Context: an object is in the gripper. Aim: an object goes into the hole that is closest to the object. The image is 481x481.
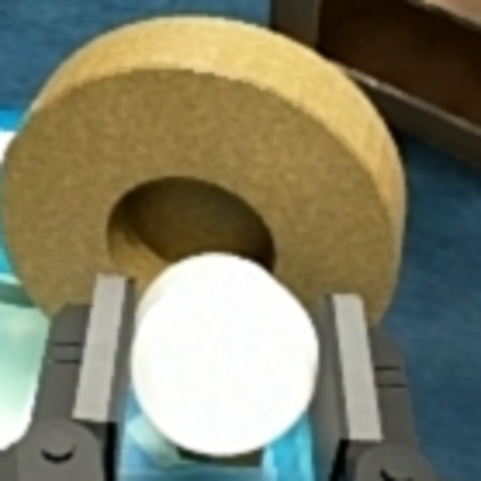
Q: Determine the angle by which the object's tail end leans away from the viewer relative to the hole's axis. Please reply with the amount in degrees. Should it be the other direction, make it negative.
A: -31
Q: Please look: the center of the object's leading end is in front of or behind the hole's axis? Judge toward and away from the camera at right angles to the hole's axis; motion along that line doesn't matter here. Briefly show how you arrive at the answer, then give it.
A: Leading end at (213, 331), hole at (189, 248)
Gap along the axis ≈ 30.8 mm
Pushed straight in, it lands at (242, 235)
Its miss has a component of 28.8 px toward the viewer
Scale that way ≈ 3.53 px/mm
Offset = 28.8 / 3.53 = 8.2 mm
So: In front
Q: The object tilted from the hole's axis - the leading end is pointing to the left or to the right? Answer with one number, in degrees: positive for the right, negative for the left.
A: -9
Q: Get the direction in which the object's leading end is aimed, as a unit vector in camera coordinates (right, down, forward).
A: [-0.10, -0.30, 0.95]
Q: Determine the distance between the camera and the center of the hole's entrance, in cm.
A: 23.7 cm
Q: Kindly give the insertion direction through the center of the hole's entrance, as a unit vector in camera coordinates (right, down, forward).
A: [0.19, -0.69, 0.69]
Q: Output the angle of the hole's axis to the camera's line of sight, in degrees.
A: 41 degrees
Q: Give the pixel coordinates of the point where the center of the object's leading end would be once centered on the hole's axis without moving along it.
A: (156, 344)
